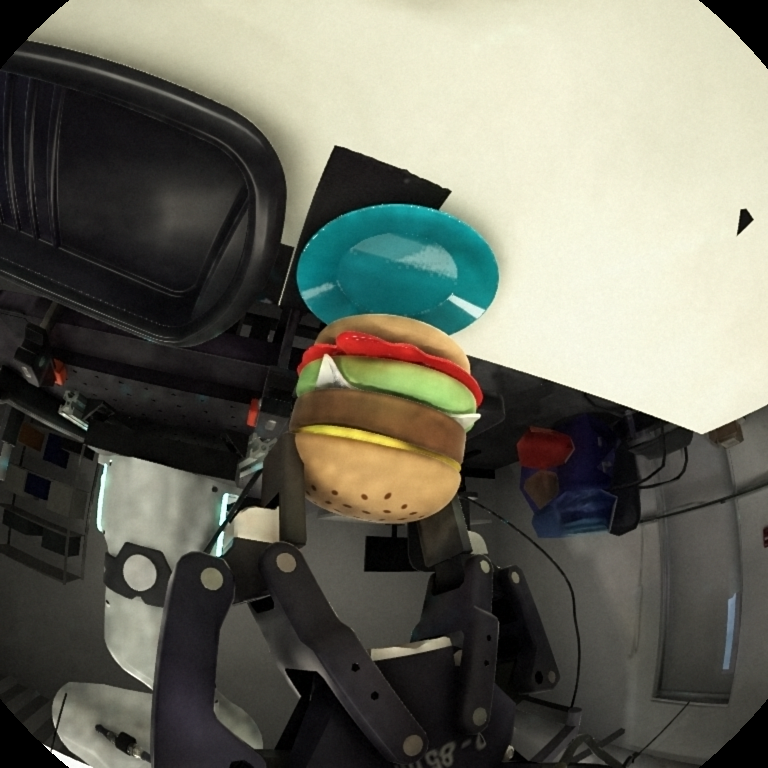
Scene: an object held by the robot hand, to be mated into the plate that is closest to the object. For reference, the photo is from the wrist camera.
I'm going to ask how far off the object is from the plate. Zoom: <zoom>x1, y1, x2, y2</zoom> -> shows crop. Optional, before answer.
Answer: <zoom>150, 150, 620, 620</zoom>
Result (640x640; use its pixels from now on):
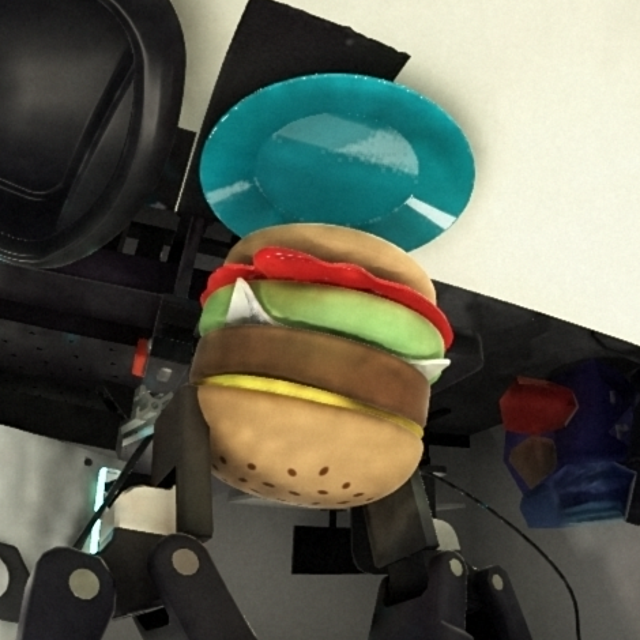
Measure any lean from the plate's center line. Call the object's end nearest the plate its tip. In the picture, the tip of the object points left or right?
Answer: right
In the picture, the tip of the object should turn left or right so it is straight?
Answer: left
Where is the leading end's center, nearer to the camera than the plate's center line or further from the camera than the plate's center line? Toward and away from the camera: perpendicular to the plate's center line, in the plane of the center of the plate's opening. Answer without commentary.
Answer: Nearer
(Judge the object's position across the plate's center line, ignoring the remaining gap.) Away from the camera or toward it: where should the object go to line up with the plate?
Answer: Away from it
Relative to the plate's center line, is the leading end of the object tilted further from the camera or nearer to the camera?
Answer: Nearer
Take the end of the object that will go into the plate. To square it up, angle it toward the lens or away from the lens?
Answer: Away from the lens
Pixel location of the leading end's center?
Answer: (332, 273)
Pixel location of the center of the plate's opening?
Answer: (338, 189)
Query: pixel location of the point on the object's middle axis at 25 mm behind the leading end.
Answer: (316, 349)
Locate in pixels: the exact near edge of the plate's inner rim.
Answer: (341, 81)
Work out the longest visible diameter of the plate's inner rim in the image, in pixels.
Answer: 258
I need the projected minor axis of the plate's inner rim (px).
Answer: 177
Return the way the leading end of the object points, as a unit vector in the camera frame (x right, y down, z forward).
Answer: [0.19, -0.92, 0.35]
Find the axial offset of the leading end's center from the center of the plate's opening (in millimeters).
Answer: 38.7
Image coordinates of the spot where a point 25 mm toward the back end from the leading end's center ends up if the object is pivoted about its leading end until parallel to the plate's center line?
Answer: (329, 348)
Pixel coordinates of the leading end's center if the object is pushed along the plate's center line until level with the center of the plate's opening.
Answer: (335, 181)
